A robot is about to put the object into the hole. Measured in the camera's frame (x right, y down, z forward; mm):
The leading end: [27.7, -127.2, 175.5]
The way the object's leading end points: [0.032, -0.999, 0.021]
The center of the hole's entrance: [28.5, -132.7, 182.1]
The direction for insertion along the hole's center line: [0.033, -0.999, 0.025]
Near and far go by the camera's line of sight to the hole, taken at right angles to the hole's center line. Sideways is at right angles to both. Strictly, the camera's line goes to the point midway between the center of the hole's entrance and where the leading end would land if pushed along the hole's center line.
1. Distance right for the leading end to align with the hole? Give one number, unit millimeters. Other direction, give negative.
-0.3

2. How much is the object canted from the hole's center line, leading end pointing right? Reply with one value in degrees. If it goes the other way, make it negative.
0

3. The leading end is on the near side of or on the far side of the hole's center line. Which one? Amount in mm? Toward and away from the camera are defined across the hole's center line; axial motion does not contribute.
6.5 mm to the near side
